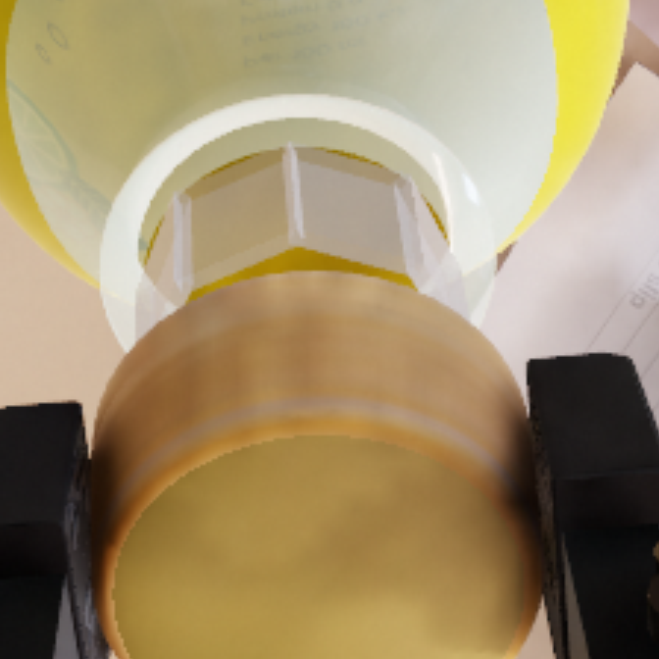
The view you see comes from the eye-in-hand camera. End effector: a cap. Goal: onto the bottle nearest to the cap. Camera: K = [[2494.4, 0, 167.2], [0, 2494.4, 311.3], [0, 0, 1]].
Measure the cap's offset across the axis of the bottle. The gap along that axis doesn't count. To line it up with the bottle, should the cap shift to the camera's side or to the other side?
the other side
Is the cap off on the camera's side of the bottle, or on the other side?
the camera's side
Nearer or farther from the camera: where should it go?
farther
